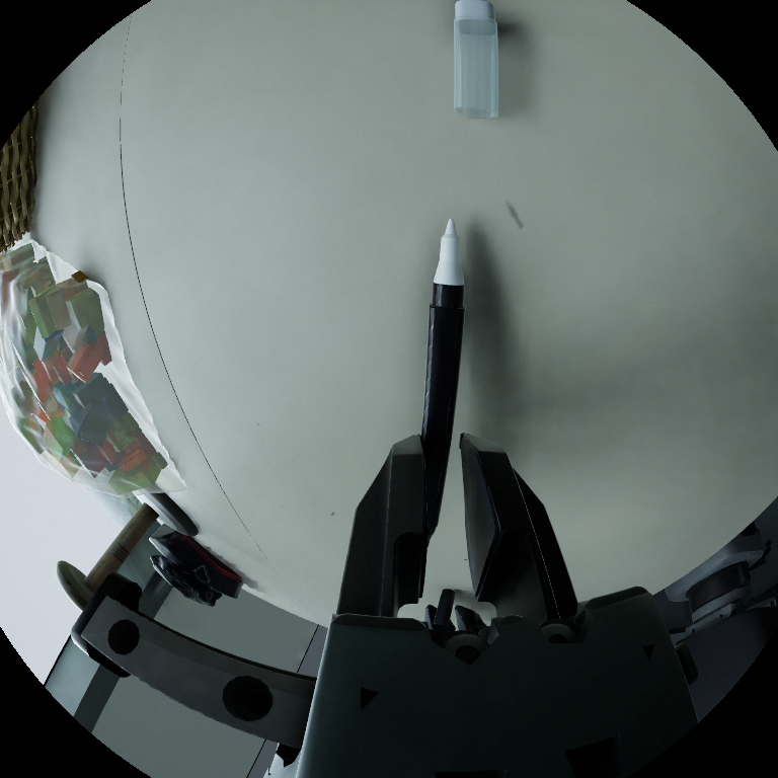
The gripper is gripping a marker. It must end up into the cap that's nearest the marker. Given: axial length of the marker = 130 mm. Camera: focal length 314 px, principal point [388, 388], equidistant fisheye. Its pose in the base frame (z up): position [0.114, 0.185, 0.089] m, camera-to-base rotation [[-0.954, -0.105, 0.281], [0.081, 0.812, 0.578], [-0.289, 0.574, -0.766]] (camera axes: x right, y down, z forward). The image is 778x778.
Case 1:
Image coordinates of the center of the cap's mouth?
[476, 112]

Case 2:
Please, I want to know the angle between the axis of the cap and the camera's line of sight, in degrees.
76°

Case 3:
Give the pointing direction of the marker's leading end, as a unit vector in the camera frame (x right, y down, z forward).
[0.01, -0.90, -0.44]

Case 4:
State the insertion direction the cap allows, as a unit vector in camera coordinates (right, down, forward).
[0.00, -0.80, -0.61]

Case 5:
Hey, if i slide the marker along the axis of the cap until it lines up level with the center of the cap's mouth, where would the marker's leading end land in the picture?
[455, 111]

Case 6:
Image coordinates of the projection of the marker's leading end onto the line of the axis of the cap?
[471, 220]

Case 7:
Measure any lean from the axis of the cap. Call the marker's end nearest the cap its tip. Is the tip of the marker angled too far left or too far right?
Too far left

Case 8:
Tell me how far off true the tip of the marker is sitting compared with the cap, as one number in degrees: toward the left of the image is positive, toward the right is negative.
2°

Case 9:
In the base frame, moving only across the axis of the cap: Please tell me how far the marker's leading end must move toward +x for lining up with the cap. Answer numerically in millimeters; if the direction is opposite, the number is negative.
-5.1

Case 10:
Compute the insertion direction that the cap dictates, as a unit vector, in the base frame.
[-0.09, -1.00, 0.01]

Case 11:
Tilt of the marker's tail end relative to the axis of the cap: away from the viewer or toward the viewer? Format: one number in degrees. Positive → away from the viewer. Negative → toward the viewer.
-11

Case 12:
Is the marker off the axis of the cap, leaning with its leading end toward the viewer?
no

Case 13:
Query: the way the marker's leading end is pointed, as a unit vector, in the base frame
[-0.04, -0.98, -0.18]

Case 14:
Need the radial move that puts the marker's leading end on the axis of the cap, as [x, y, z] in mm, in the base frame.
[-5.1, 0.4, 0.2]
